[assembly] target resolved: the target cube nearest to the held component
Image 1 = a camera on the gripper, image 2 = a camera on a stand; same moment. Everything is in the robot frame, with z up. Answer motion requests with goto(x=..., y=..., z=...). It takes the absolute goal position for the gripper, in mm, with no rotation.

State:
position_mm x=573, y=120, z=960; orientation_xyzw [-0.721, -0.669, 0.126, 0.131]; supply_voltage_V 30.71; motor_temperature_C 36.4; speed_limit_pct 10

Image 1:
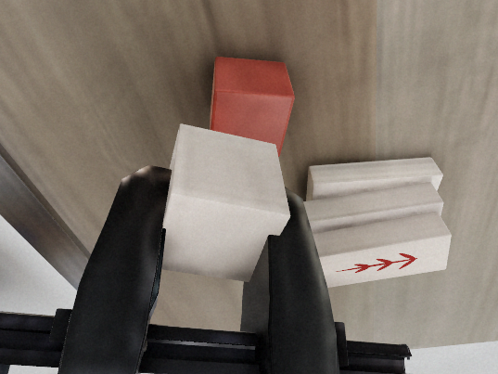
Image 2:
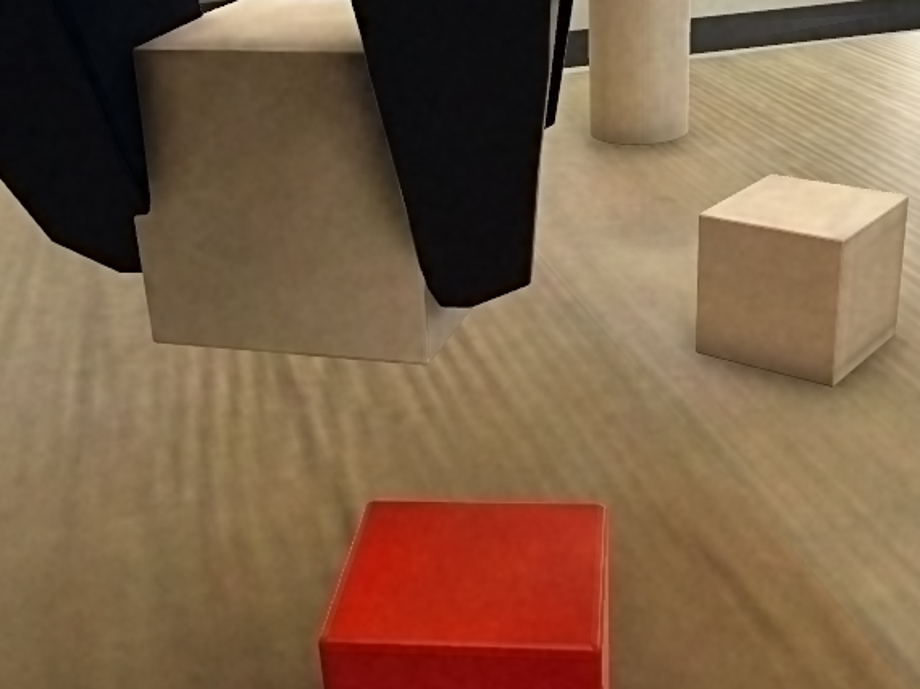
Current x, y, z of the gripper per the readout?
x=573, y=120, z=960

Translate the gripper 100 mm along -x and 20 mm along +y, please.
goto(x=473, y=140, z=960)

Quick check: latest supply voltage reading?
30.71 V
